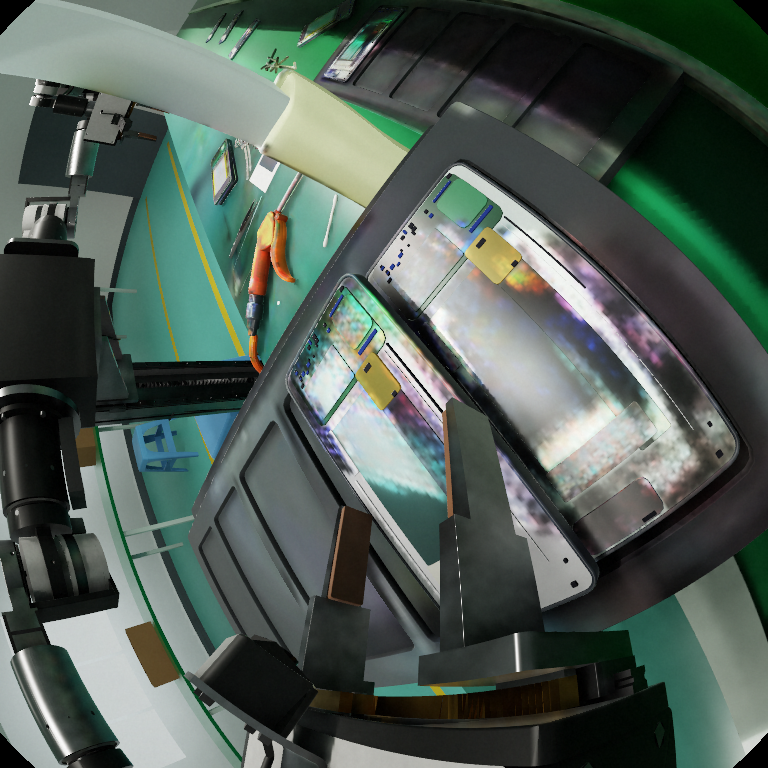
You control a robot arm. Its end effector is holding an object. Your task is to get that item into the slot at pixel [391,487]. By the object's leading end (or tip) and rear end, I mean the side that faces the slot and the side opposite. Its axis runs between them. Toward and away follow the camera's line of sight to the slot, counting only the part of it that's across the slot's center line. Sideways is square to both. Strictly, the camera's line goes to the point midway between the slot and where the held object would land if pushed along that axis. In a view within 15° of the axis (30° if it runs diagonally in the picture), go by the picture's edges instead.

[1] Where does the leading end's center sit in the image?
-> (418, 463)
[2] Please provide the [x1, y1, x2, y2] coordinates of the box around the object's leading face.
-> [291, 267, 607, 629]
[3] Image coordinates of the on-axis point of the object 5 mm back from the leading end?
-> (412, 467)
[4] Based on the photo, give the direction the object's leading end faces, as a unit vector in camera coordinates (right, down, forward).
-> [0.63, -0.14, 0.76]
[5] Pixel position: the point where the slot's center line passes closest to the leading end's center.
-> (379, 493)
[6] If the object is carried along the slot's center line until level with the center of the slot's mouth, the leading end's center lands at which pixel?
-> (429, 458)
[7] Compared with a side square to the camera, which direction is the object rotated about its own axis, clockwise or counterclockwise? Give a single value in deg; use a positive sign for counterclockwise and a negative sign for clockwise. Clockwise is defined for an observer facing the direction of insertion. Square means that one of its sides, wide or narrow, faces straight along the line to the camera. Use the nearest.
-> +10
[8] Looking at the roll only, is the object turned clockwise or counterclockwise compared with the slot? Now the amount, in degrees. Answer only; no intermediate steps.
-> 0 deg
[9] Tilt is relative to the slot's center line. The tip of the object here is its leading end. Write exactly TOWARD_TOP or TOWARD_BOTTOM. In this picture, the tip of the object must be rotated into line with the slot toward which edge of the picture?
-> TOWARD_BOTTOM
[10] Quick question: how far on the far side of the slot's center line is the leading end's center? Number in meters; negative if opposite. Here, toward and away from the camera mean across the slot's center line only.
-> -0.0282
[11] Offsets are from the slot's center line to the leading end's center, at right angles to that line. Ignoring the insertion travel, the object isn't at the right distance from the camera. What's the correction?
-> Move it farther from the camera.
